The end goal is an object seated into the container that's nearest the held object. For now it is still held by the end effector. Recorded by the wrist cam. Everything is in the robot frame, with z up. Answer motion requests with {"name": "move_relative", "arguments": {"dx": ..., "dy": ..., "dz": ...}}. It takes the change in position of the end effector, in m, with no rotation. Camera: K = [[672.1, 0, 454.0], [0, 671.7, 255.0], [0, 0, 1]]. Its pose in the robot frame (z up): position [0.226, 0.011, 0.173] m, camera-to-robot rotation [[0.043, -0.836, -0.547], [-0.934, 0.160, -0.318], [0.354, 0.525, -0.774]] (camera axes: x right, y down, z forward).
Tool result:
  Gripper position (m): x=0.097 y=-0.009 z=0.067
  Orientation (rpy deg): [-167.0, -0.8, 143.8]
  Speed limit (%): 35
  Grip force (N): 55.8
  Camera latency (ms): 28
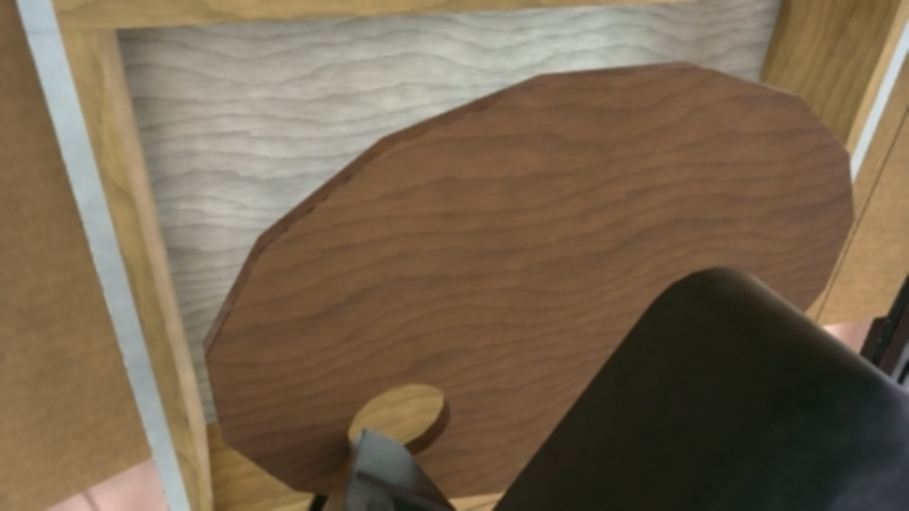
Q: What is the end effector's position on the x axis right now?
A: 0.097
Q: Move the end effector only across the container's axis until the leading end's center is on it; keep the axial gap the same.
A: {"name": "move_relative", "arguments": {"dx": -0.004, "dy": -0.005, "dz": 0.000}}
